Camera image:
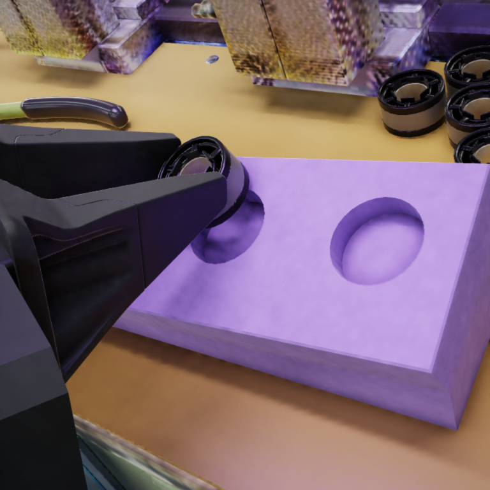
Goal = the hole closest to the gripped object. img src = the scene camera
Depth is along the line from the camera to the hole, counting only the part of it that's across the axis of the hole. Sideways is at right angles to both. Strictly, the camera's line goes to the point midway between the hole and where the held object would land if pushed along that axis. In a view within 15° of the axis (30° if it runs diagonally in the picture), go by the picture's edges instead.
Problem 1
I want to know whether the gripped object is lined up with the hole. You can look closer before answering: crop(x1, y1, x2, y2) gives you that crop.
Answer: crop(100, 130, 310, 340)
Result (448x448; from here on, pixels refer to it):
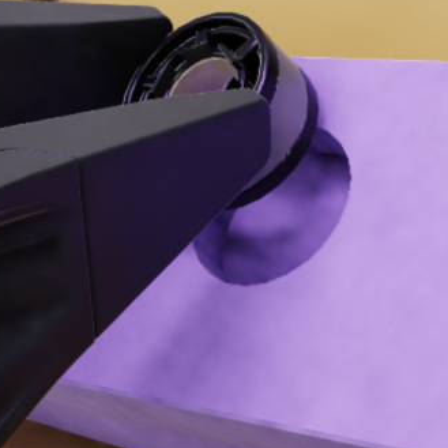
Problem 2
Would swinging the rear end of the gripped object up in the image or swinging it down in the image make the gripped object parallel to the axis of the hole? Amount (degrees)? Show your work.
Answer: Leading end at (245, 134)
10 mm back along its center line: (207, 100)
If it were straight, that would be at (208, 99)
The difference has a component of 1.6 px down in the image
At about 6.89 px/mm, that's 1.6 / 6.89 = 0.2 mm
Its rear end leans asin(0.2 / 10) = 1° that way, so its leading end points up in the image
Answer: up, 1°
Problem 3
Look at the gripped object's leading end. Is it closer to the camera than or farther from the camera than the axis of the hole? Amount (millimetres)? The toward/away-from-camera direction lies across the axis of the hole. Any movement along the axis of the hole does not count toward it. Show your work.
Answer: Leading end at (245, 134), hole at (269, 202)
Gap along the axis ≈ 1.8 mm
Pushed straight in, it lands at (251, 141)
Its miss has a component of 55.4 px farther from the camera
Scale that way ≈ 4.69 px/mm
Offset = 55.4 / 4.69 = 11.8 mm
Answer: farther, 11.8 mm
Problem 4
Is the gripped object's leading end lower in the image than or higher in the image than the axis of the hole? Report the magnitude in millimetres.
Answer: higher, 4.8 mm
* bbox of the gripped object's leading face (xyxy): [175, 62, 319, 210]
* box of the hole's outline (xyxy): [191, 123, 351, 285]
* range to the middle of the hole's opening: 22.9 cm
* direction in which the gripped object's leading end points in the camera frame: [0.52, 0.45, 0.72]
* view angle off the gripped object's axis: 48°
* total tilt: 1°
